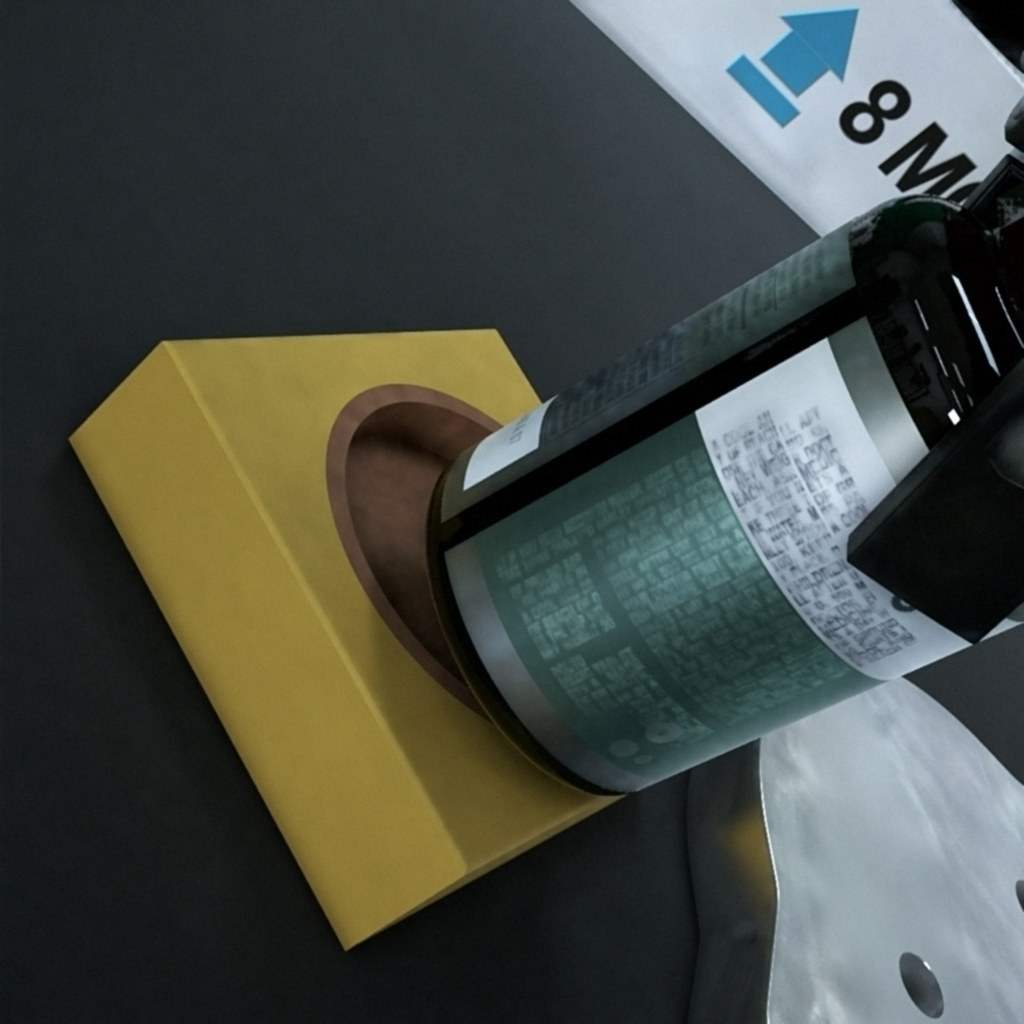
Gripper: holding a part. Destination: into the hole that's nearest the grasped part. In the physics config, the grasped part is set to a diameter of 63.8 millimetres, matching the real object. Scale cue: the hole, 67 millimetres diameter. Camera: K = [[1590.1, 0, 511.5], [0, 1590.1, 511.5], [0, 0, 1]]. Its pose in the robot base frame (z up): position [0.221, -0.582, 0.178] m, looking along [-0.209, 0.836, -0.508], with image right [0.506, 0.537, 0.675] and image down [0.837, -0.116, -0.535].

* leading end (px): (536, 626)
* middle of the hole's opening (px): (494, 557)
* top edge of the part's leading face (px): (447, 472)
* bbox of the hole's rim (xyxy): [346, 401, 627, 726]
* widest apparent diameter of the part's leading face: 357 px
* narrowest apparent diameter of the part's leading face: 173 px
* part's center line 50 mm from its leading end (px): (787, 497)
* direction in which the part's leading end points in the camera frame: [-0.77, 0.43, 0.47]
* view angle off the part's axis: 61 degrees
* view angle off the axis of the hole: 58 degrees
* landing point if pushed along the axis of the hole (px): (517, 640)
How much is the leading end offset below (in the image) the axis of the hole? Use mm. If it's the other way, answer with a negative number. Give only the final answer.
+14.0
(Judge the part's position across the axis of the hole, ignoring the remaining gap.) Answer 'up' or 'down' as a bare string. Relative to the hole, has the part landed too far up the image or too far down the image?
down
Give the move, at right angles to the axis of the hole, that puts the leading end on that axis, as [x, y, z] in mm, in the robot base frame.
[-15.7, 7.0, 0.0]
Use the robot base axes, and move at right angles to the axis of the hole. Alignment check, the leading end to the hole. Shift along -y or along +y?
+y
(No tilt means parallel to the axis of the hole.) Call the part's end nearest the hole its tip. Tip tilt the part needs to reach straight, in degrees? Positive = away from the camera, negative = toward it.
+3°
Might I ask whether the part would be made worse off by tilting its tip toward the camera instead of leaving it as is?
Yes
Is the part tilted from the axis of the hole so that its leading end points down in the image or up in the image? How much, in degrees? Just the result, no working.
up, 8 degrees
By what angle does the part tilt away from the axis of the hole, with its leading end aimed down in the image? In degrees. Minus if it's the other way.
-8
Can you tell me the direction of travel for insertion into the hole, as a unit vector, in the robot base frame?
[0.00, 0.00, -1.00]
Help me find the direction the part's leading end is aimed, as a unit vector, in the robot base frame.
[-0.12, -0.08, -0.99]
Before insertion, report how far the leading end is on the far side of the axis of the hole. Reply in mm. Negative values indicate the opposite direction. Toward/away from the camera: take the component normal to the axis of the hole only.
-10.0
